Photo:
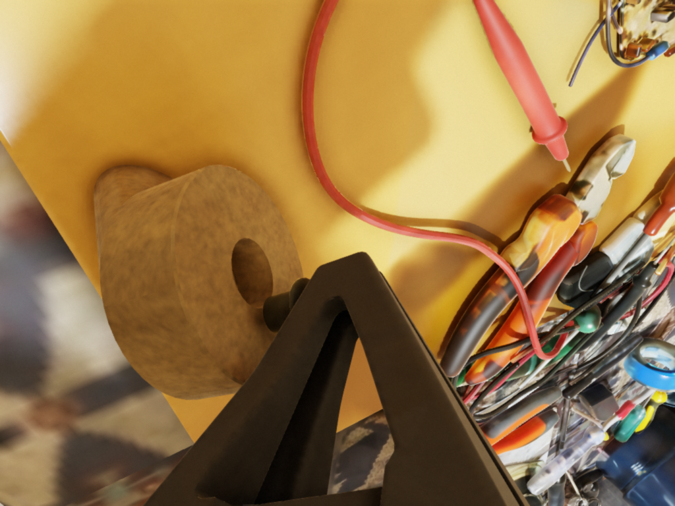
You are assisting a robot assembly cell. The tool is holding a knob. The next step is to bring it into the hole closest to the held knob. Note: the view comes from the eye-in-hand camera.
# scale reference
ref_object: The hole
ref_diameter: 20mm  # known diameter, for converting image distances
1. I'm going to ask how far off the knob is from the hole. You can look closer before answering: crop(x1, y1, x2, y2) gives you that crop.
crop(100, 160, 390, 450)
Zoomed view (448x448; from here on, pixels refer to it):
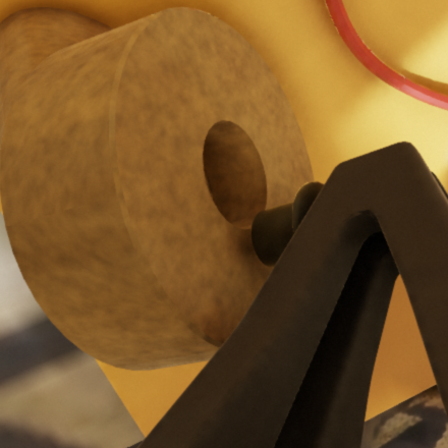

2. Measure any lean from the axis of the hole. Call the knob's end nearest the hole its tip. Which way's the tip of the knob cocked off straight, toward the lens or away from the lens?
Away

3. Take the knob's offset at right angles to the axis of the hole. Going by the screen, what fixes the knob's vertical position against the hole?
Bring it higher

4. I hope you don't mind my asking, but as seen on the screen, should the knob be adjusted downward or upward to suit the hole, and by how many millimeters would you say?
Upward, 12.6 mm

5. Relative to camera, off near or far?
Near

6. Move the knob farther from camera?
Yes
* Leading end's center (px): (267, 239)
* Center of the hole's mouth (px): (236, 174)
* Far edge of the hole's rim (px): (264, 169)
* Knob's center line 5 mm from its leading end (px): (291, 234)
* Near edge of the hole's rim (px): (205, 179)
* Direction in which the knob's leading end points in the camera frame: [-0.87, 0.24, 0.44]
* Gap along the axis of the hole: 3.4 mm
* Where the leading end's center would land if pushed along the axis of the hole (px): (251, 243)
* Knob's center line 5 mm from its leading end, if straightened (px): (292, 233)
